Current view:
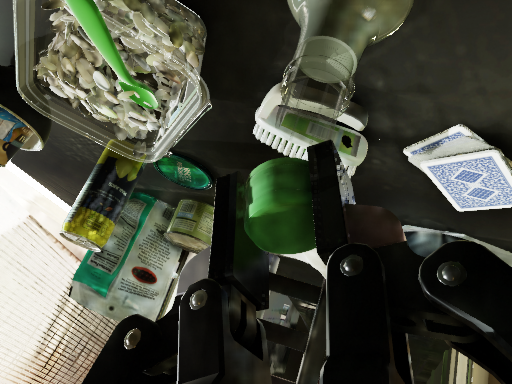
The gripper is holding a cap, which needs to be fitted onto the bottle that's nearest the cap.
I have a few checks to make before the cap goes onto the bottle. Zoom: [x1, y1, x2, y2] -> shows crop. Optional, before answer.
[170, 90, 370, 290]
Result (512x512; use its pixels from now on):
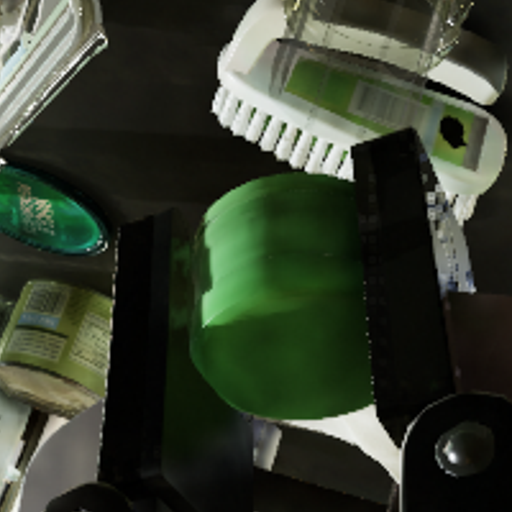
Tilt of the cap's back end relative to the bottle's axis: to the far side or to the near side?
near side
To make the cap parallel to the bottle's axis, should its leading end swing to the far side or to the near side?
near side
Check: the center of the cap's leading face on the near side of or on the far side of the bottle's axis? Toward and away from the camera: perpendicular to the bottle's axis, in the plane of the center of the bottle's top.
far side
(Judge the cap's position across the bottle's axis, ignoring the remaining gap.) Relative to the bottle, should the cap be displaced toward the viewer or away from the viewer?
Toward the viewer
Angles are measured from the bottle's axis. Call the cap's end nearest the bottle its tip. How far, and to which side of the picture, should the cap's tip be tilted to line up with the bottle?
15° to the right
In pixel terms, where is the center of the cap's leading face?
(297, 245)
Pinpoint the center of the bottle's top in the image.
(341, 100)
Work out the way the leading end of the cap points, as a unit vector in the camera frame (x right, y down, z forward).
[0.01, -0.75, 0.67]
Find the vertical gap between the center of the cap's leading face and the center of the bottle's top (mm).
20.5 mm
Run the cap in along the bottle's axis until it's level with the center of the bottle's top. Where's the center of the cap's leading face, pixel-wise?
(341, 111)
